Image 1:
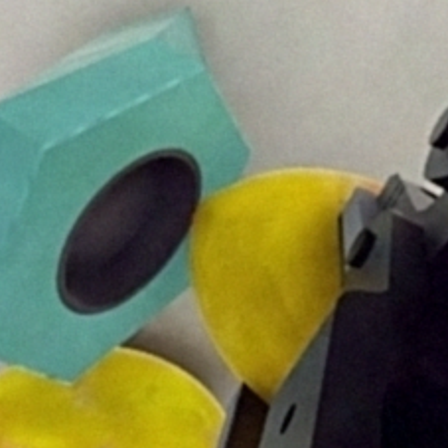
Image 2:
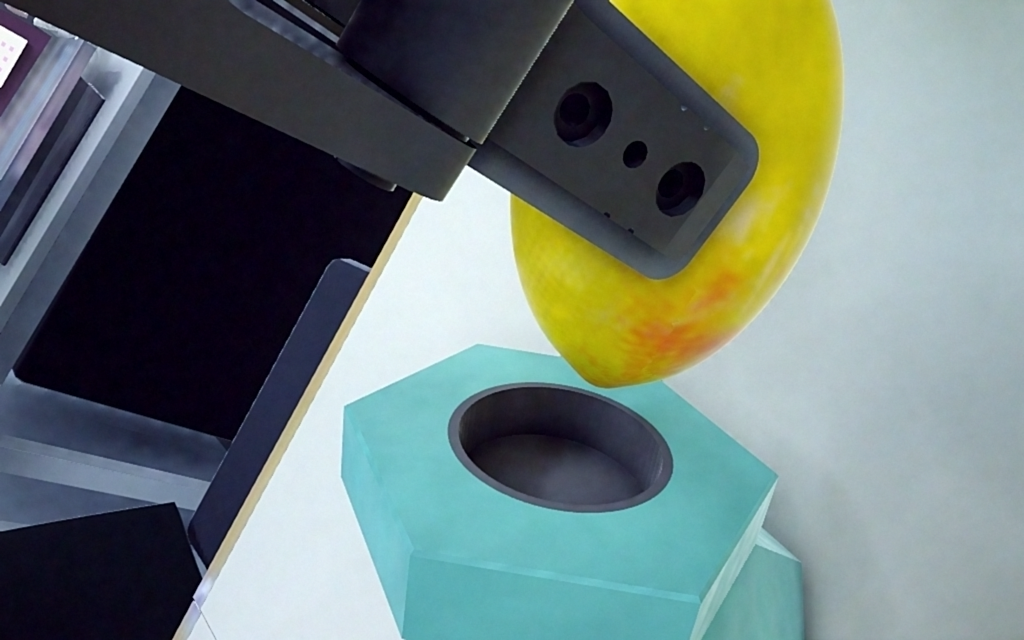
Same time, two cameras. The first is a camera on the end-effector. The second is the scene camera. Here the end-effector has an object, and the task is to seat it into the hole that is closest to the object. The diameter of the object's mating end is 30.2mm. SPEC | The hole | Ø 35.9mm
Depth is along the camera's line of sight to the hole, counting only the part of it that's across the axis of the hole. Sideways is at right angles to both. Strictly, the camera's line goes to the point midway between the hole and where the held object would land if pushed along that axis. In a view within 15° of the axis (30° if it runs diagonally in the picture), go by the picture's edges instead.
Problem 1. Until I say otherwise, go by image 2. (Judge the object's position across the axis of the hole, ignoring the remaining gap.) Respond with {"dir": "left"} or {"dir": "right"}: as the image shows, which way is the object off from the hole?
{"dir": "right"}
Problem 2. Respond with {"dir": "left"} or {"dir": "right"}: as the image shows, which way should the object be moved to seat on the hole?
{"dir": "left"}
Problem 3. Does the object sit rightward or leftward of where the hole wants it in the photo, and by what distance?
Rightward, 5 mm
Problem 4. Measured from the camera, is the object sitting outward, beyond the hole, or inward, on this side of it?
Outward
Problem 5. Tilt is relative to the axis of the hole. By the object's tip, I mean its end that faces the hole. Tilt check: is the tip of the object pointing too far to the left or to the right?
left
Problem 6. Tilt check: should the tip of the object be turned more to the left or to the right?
right
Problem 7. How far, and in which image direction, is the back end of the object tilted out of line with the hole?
5.6° to the right
